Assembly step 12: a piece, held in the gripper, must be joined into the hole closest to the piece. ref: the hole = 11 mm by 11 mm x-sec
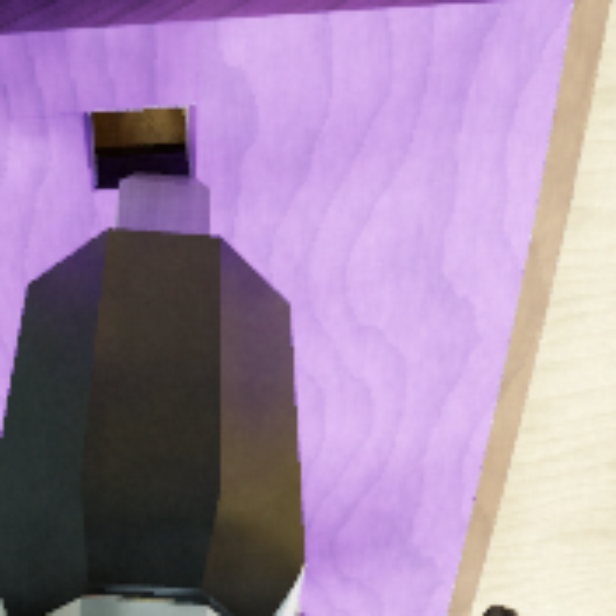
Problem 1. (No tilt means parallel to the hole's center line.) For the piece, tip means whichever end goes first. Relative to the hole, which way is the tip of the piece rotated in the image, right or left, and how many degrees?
Right, 5 degrees
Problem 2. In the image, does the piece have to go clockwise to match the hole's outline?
No.
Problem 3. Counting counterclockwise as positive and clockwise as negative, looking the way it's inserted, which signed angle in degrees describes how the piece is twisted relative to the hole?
-6°
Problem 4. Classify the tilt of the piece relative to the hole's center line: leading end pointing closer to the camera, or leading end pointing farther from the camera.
Farther
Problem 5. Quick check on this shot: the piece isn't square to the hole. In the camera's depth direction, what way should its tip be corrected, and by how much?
Toward the camera, 9°
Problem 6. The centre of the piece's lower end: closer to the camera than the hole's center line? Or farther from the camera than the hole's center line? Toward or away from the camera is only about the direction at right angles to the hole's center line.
Farther
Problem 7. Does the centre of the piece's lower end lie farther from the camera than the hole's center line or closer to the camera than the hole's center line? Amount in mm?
4.4 mm farther
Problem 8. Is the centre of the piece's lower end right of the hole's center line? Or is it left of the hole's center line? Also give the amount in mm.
1.9 mm right
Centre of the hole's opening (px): (141, 151)
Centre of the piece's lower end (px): (162, 199)
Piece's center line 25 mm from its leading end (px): (155, 340)
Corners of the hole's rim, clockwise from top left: (87, 115), (192, 108), (193, 185), (93, 192)
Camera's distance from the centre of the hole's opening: 16.5 cm
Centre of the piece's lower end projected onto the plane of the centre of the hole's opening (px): (160, 178)
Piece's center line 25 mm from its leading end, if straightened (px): (180, 367)
